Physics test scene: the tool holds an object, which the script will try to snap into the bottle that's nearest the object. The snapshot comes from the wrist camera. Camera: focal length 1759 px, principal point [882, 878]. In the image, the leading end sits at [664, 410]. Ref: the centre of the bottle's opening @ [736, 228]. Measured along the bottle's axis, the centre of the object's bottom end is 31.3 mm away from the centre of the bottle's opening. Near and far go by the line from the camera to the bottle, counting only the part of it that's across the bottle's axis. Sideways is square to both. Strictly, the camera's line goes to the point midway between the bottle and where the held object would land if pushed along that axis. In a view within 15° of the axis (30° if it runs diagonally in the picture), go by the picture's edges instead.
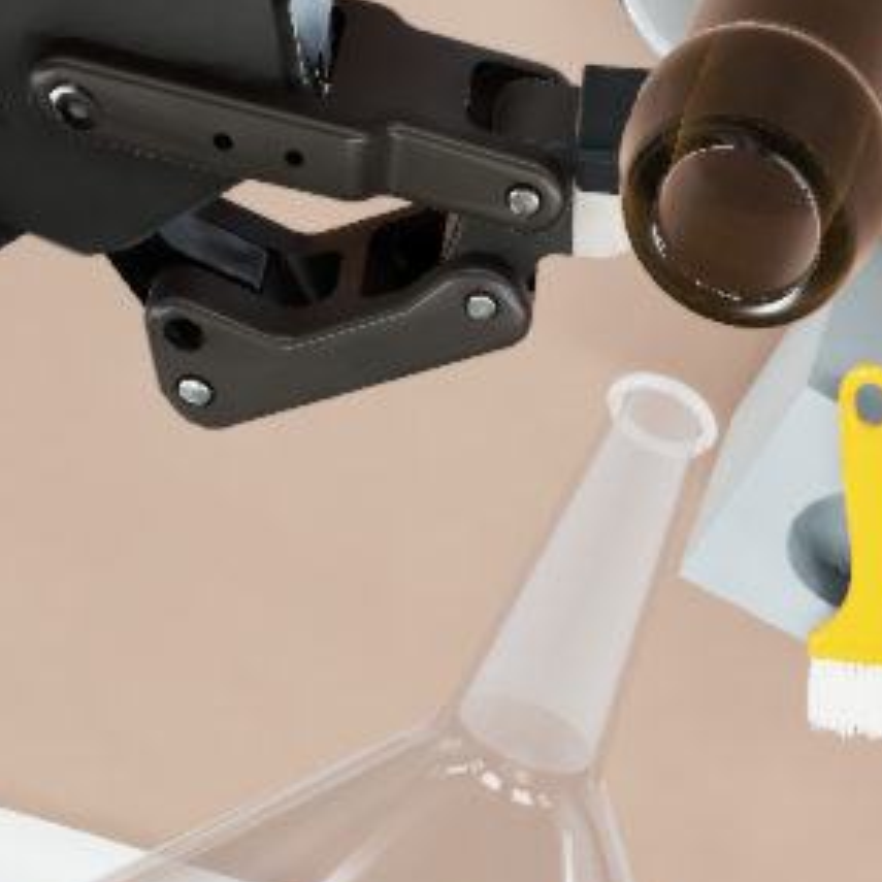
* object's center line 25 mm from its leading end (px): [586, 591]
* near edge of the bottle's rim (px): [763, 158]
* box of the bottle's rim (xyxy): [654, 149, 819, 302]
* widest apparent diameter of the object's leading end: 116 px
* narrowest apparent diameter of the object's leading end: 68 px
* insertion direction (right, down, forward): [0.17, -0.78, 0.60]
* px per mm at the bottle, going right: 8.6
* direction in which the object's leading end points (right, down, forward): [0.27, -0.86, 0.42]
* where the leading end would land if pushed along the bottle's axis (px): [727, 247]
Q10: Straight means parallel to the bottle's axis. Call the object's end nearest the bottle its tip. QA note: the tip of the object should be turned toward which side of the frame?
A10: Left
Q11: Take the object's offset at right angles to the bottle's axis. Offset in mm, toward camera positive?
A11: -3.0 mm
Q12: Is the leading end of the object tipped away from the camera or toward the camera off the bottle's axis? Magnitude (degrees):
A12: 13 degrees toward
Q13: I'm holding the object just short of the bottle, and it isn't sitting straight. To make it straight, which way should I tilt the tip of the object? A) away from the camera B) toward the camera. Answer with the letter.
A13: A
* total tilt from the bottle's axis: 13 degrees
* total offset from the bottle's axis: 3.0 mm
